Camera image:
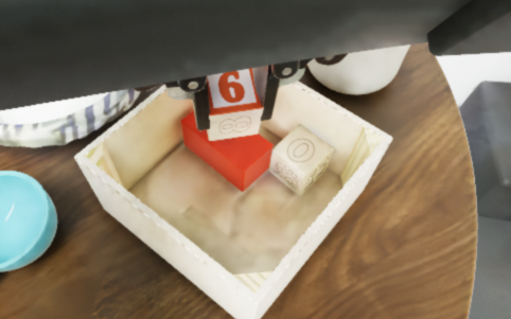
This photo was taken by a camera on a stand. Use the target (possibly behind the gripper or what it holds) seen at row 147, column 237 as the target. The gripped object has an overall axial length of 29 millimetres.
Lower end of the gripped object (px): [229, 115]
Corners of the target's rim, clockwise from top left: [84, 156], [224, 42], [383, 137], [255, 293]
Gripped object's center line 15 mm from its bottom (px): [230, 101]
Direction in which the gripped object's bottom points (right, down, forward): [-0.06, 0.30, 0.95]
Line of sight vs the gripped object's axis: 30 degrees
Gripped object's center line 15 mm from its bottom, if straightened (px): [229, 97]
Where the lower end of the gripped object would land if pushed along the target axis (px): [229, 126]
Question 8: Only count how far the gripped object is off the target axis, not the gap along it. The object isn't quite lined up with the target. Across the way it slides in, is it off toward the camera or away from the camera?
away
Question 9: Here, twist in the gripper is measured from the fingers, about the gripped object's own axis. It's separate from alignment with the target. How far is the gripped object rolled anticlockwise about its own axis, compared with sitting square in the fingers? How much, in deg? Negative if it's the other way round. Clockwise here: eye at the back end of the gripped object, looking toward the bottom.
0
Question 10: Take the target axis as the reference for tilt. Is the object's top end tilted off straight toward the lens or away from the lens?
Toward the lens, 10 degrees.
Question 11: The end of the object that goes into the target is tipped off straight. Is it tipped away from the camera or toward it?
away
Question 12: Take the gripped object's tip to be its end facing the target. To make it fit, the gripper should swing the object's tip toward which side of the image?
Right
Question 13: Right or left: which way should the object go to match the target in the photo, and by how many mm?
Right, 5.0 mm
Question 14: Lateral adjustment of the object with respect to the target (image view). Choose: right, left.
Right
